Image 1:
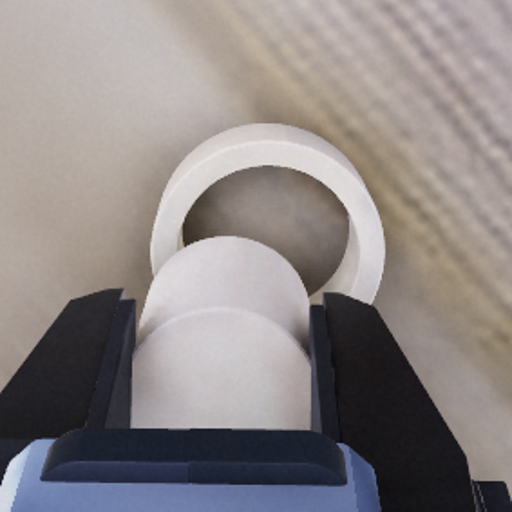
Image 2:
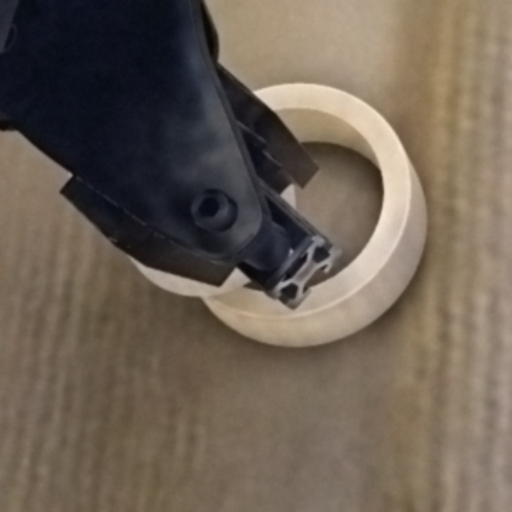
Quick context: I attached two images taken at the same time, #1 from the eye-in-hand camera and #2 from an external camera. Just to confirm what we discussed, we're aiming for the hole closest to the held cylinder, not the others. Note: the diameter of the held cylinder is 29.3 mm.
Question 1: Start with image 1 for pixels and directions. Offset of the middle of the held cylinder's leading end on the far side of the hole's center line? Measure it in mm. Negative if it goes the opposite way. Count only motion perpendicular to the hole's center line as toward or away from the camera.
10

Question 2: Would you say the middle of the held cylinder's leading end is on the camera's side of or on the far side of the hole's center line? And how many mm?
far side, 10 mm

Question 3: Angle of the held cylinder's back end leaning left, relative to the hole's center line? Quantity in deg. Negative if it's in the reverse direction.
1
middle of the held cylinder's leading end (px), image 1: (227, 315)
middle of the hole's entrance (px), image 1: (268, 255)
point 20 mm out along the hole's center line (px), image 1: (272, 301)
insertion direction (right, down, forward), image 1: [-0.01, -0.15, 0.99]
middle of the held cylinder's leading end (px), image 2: (209, 213)
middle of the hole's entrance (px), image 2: (285, 197)
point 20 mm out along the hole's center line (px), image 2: (255, 149)
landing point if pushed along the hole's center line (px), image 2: (211, 216)
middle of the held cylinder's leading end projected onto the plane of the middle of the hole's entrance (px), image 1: (227, 312)

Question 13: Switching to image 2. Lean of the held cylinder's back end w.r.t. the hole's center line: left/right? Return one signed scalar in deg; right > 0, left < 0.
-1

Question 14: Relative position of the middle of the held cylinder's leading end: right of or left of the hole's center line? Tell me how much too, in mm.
left, 12 mm
